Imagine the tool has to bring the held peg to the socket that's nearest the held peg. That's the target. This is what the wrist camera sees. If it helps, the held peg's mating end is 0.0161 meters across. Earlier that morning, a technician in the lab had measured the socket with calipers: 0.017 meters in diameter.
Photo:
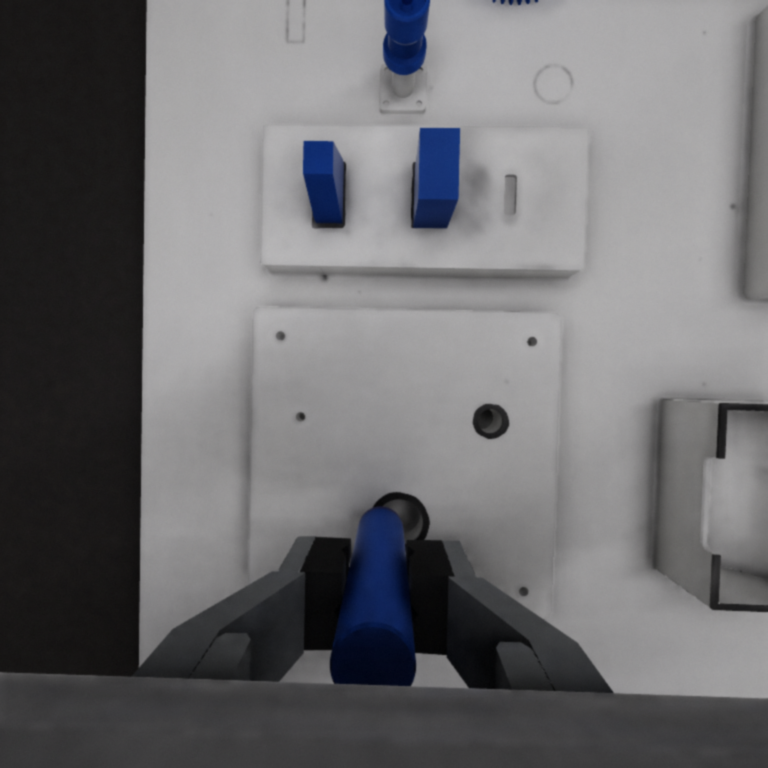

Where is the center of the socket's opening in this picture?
(399, 522)
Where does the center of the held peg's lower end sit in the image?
(380, 528)
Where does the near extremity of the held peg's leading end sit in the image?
(380, 505)
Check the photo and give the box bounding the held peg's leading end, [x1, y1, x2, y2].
[358, 505, 403, 550]
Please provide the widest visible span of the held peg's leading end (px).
45 px
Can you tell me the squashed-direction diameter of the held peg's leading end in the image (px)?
44 px
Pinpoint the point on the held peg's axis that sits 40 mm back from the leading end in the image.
(376, 620)
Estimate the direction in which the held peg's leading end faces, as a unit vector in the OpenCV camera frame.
[0.01, 0.00, 1.00]
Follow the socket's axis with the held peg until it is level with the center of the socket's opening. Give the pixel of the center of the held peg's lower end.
(380, 525)
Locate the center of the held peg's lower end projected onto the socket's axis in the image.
(399, 524)
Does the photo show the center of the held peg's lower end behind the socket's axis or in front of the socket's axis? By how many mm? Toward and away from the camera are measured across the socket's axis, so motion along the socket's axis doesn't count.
behind, 1.2 mm
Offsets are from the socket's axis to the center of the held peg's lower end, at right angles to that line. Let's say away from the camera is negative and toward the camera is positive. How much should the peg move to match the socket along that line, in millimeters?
+1.2 mm
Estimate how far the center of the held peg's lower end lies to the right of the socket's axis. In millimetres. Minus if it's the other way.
-6.7
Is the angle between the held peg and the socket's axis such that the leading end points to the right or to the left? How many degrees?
left, 0.4°
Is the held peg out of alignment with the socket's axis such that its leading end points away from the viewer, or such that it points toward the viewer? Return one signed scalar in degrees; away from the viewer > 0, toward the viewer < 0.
0.7
